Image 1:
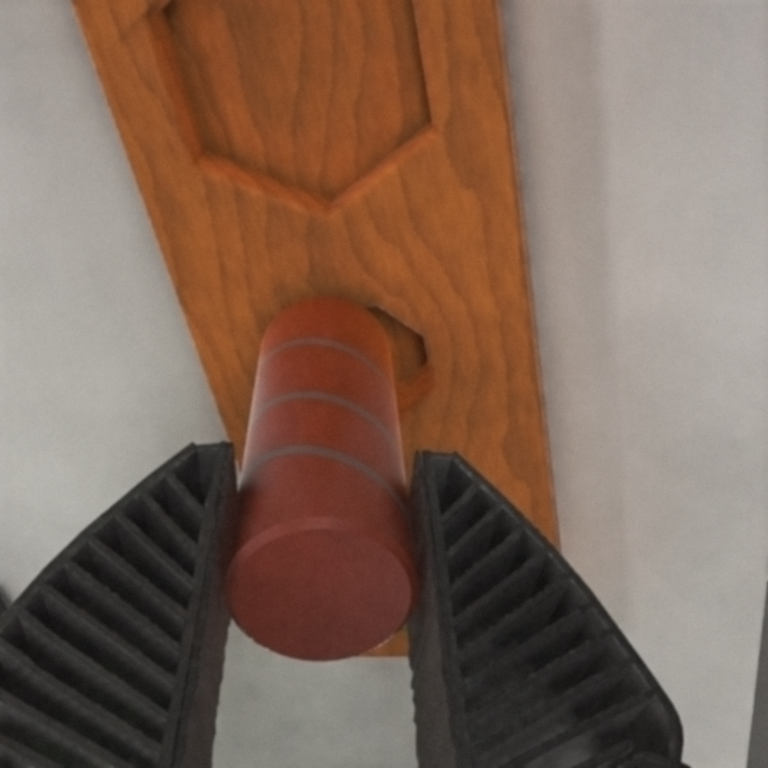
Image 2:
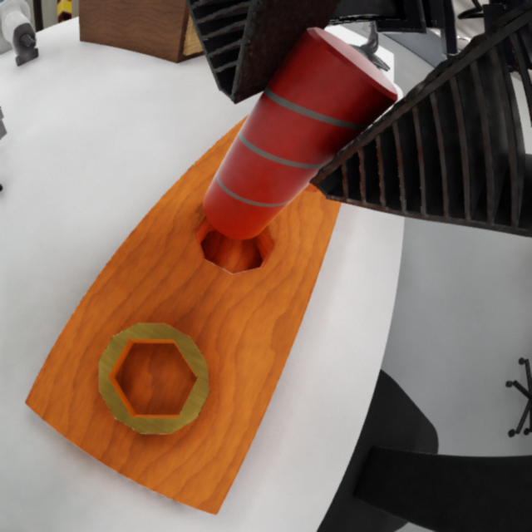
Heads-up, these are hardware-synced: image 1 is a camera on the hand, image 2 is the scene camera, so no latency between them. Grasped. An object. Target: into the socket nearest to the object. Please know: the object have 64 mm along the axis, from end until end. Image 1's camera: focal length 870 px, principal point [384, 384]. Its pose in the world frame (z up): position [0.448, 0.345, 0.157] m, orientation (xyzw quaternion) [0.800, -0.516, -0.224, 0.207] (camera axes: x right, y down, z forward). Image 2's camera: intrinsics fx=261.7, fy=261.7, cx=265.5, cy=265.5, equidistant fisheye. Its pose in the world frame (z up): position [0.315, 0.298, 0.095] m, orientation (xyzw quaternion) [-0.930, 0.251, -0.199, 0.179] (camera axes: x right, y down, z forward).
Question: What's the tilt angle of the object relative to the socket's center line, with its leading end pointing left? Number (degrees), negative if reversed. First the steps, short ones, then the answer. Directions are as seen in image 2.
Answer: Leading end at [234, 210]
50 mm back along its center line: [320, 101]
If it were straight, that would be at [278, 80]
The difference has a component of 46.0 px right
At about 4.43 px/mm, that's 46.0 / 4.43 = 10.4 mm
Its back end leans asin(10.4 / 50) = 12° that way, so its leading end points left
Answer: 12
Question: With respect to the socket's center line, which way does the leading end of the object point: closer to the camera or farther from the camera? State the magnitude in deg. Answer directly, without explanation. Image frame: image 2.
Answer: 0°
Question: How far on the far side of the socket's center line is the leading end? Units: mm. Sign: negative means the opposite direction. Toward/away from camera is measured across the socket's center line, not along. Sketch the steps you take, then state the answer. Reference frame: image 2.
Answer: Image 2: leading end at [234, 210], socket at [236, 237]
Image 1: leading end at [325, 353], socket at [362, 368]
Let g be the gap along the axis, d the offset away from image 2's camera, and s the offset to the right in image 2
s ≈ -3.5 mm
In image 2 it looks 8.8 mm out along the axis: 0.56 g + 0.83 d + 0.03 s = 8.8
In image 1 it looks -0.8 mm out along the axis: 0.57 g - 0.65 d - 0.5 s = -0.8
Solving: g = 4.4 mm, d = 7.8 mm
Answer: 7.8
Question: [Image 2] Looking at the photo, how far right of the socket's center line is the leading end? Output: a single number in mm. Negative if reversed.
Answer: -3.5
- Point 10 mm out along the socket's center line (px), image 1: [354, 398]
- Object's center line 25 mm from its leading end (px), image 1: [324, 425]
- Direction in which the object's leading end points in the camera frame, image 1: [-0.05, -0.50, 0.86]
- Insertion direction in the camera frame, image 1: [0.14, -0.56, 0.81]
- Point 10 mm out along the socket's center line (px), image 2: [242, 220]
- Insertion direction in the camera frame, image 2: [-0.28, 0.43, 0.86]
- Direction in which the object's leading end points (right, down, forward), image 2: [-0.47, 0.36, 0.81]
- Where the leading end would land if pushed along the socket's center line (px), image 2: [232, 217]
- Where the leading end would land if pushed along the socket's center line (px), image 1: [330, 340]
